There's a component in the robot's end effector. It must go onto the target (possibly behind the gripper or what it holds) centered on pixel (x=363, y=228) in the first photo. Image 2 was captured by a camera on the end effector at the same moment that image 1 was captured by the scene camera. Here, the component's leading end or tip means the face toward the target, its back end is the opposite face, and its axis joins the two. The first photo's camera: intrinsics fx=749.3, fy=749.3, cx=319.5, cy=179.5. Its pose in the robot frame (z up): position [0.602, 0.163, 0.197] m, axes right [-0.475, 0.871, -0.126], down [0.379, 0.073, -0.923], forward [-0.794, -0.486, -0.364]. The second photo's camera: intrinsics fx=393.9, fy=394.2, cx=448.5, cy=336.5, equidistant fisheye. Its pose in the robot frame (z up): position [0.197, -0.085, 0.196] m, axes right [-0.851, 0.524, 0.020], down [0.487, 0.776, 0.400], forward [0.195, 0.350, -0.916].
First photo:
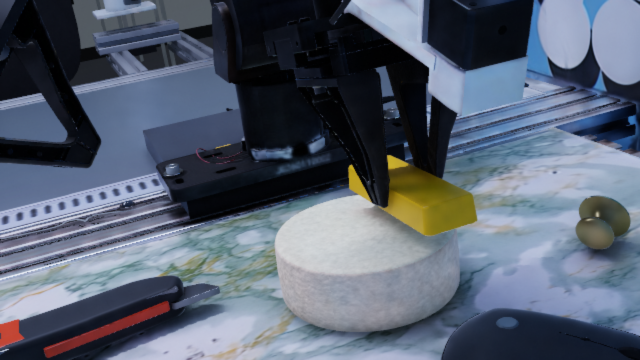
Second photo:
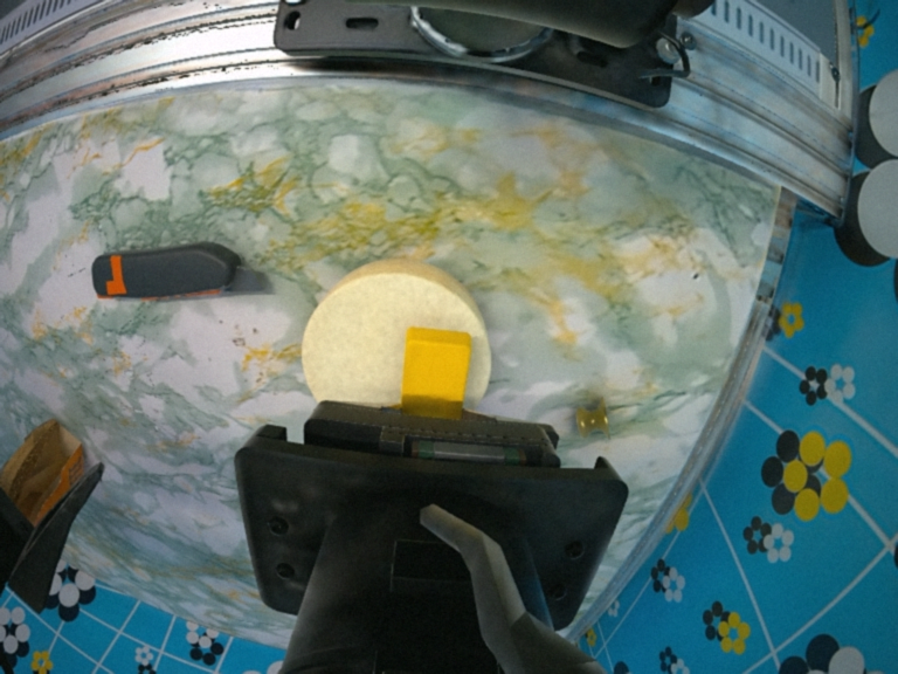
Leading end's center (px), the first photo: [408, 204]
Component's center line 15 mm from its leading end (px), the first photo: [405, 178]
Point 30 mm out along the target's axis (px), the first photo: [358, 178]
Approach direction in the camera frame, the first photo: [0.13, 0.92, 0.36]
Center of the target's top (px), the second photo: [393, 369]
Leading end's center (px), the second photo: [429, 415]
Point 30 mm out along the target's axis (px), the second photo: [386, 400]
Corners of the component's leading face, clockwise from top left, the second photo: [406, 325], [472, 332], [447, 485], [394, 480]
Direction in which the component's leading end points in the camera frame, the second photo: [-0.03, -0.35, 0.94]
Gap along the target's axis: 14.6 mm
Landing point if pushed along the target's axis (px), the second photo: [429, 399]
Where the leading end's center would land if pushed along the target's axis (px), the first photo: [410, 228]

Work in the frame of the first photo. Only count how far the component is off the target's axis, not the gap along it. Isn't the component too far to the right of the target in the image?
Yes

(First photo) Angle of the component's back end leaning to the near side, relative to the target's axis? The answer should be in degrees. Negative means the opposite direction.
-3

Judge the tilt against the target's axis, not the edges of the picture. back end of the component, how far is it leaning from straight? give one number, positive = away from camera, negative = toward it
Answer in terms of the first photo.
+3°

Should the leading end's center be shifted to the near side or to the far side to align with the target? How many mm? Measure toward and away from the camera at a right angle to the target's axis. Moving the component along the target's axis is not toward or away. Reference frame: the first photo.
Far side, 6.2 mm

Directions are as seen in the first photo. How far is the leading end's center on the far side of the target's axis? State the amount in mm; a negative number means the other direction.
-6.2

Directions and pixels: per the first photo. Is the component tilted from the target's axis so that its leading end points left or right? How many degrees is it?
Right, 1°

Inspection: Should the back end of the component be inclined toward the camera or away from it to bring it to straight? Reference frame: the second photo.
The back end should be inclined 3° away from the camera.

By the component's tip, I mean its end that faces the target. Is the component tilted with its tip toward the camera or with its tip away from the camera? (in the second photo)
It's tilted 3° with its tip away from the camera.
